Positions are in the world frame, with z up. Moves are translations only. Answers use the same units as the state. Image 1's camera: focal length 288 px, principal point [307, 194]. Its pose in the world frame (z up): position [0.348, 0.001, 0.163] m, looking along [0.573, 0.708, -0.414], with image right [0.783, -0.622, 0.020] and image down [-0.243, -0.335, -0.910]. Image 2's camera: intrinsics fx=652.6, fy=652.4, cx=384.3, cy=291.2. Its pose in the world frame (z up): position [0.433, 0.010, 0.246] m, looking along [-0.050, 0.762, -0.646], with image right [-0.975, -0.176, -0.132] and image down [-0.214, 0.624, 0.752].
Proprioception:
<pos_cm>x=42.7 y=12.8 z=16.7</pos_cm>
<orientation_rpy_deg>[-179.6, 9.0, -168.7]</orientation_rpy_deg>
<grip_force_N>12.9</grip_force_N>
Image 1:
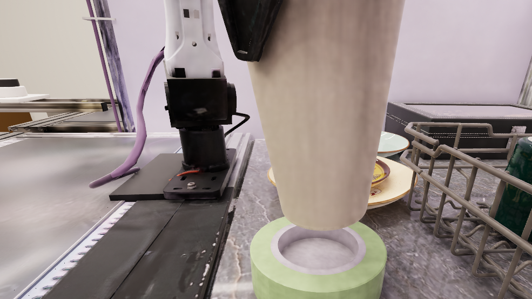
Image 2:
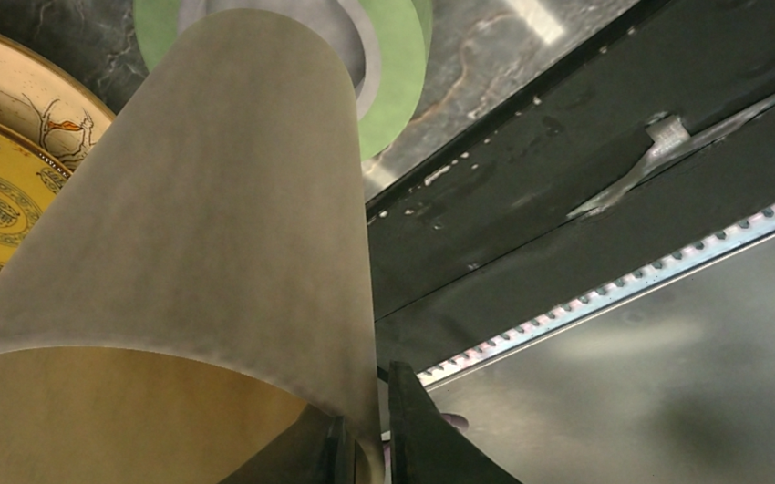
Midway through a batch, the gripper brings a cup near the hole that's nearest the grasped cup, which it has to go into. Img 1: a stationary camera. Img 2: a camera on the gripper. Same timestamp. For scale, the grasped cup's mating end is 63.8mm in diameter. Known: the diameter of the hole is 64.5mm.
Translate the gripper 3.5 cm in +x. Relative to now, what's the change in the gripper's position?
x=3.5 y=0.0 z=0.0
